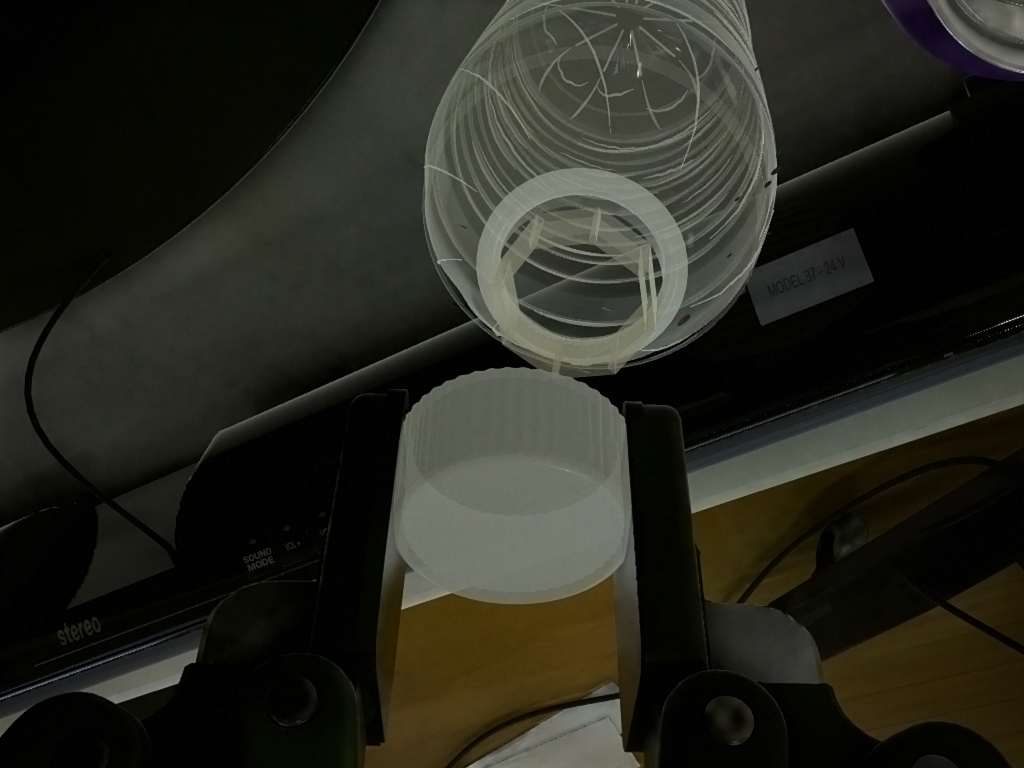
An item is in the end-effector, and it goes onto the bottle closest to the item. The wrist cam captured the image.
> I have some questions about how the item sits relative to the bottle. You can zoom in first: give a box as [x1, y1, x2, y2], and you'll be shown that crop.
[240, 190, 690, 640]
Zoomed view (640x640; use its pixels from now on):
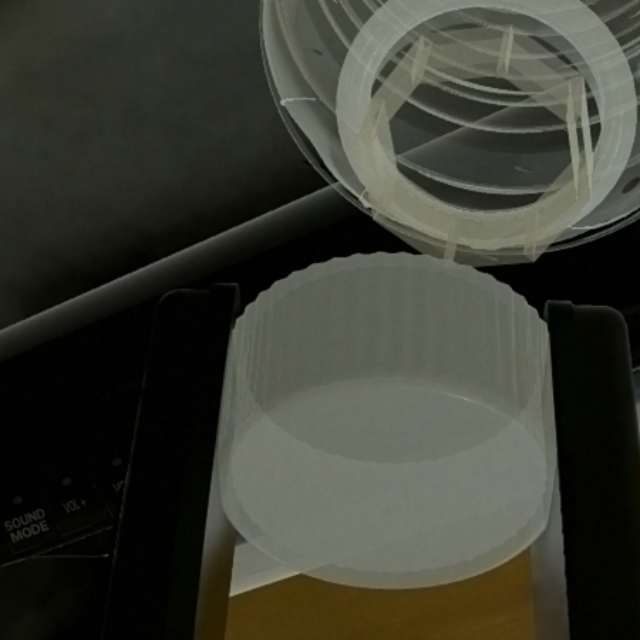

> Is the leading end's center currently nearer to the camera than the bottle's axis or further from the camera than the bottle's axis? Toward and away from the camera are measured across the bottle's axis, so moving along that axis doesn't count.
further

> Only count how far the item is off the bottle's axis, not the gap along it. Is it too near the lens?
No

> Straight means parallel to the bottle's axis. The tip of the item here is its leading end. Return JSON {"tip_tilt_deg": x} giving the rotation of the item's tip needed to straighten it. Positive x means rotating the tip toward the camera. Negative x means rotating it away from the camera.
{"tip_tilt_deg": -13}

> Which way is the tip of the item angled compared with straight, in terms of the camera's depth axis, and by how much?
Toward the camera, 13°

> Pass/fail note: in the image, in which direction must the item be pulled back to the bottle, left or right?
Right

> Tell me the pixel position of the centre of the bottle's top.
[473, 169]

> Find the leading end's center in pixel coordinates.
[391, 371]

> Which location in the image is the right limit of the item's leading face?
[555, 387]

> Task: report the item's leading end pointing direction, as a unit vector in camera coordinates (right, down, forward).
[0.02, -0.70, 0.71]

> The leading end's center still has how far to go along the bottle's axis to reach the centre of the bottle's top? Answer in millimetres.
27 mm

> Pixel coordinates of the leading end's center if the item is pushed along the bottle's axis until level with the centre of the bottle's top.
[425, 223]
